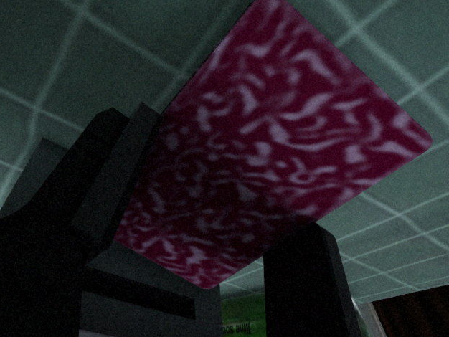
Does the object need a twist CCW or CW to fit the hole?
It needs an 11° twist CCW.

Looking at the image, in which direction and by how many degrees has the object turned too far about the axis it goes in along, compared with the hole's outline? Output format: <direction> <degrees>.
clockwise 11

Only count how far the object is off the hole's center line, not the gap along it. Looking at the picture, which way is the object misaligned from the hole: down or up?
Up

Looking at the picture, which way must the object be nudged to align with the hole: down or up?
Down

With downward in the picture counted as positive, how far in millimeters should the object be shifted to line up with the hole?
+9.9 mm

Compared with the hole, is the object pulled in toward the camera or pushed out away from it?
Pulled in

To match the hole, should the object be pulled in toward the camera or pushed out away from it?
Pushed out

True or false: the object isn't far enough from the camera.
True

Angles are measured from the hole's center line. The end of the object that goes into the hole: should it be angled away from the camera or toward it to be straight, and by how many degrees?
Away from the camera, 4°

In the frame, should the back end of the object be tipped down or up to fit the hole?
down

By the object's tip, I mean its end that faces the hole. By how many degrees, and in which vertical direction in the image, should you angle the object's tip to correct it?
8° up
